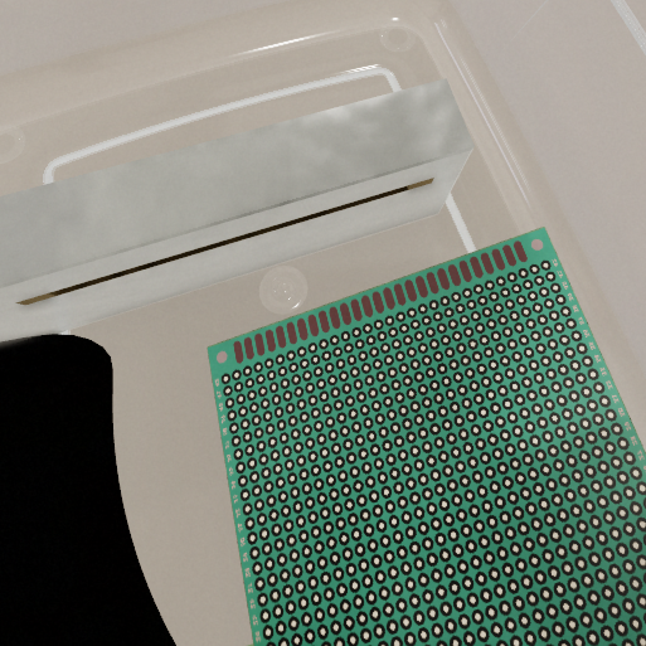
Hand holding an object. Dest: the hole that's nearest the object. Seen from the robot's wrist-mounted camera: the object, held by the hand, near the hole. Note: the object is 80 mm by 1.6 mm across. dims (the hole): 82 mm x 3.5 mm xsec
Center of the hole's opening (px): x=241, y=237
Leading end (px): x=374, y=287
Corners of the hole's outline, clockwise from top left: x=47, y=293, x=409, y=185, x=408, y=189, x=56, y=295
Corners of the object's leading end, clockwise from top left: x=206, y=346, x=544, y=226, x=543, y=228, x=210, y=347
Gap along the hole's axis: 20.5 mm
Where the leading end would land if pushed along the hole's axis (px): x=347, y=203
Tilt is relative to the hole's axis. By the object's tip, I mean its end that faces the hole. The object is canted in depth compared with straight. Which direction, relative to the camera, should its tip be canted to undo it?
Toward the camera
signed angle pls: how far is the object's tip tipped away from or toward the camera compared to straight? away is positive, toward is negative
+5.3°
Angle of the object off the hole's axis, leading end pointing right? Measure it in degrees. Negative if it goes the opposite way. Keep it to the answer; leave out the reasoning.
1.8
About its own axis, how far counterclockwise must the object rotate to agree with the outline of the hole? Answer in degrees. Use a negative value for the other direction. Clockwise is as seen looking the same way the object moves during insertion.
-13.2
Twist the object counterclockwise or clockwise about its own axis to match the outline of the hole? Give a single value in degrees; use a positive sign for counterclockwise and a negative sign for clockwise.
-13.2
